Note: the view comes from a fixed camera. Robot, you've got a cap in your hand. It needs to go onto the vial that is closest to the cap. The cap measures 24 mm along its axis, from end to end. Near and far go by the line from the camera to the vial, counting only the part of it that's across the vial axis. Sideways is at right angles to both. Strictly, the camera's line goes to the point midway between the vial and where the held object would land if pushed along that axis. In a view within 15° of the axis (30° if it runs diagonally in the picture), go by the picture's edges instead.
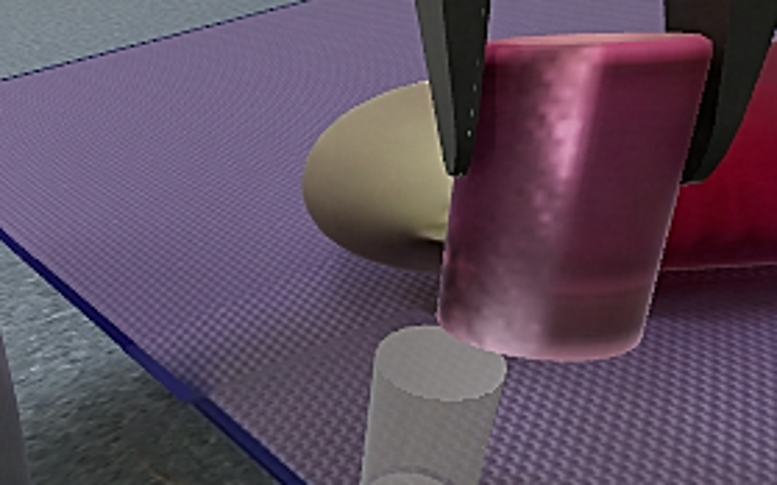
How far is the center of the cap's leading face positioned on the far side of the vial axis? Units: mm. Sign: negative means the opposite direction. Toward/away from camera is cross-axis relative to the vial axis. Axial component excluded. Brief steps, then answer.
Bottom at (534,323), vial at (439,360)
Gap along the axis ≈ 6.2 mm
Pushed straight on, it lands at (519,377)
Its miss has a component of 2.2 px towards the camera
Scale that way ≈ 6.07 px/mm
Offset = 2.2 / 6.07 = 0.4 mm
Answer: -0.4
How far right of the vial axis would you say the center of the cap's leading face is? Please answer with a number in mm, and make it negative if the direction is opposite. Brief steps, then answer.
Bottom at (534,323), vial at (439,360)
Gap along the axis ≈ 6.2 mm
Pushed straight on, it lands at (519,377)
Its miss has a component of 81.7 px right
Scale that way ≈ 10.98 px/mm
Offset = 81.7 / 10.98 = 7.4 mm
Answer: 7.4
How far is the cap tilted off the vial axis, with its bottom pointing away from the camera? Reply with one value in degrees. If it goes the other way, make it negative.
-13
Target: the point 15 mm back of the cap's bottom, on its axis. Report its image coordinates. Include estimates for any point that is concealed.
(565,152)
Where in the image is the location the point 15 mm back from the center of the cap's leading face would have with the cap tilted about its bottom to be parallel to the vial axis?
(577,164)
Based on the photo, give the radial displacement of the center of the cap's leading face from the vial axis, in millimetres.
7.5
